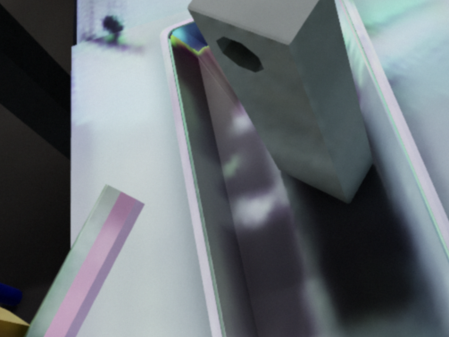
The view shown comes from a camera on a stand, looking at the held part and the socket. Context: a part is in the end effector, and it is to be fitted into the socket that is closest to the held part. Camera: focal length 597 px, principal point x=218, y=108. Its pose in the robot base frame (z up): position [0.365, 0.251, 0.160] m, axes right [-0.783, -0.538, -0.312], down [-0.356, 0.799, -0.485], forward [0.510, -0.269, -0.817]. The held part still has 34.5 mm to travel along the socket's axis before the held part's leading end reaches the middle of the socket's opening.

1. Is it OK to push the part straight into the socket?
Not yet. Swing the part's back end 7 degrees left and 3 degrees towards the camera, pivoting on its leading end. Shift the part 3 mm right. Then slide it straight in.
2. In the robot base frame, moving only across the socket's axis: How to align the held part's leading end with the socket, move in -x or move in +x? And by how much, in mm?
2 mm -x
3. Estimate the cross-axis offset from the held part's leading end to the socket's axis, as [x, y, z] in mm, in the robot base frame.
[-1.9, 0.0, -2.4]
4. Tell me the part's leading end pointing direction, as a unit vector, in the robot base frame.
[0.07, -0.99, 0.11]
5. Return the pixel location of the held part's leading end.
x=125, y=194
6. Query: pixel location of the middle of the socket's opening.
x=239, y=55
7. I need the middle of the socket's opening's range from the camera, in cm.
11.8 cm
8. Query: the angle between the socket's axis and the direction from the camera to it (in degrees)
69
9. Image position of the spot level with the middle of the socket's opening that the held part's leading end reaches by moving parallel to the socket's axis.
x=228, y=45
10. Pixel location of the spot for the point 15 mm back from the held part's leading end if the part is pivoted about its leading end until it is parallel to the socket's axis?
x=74, y=267
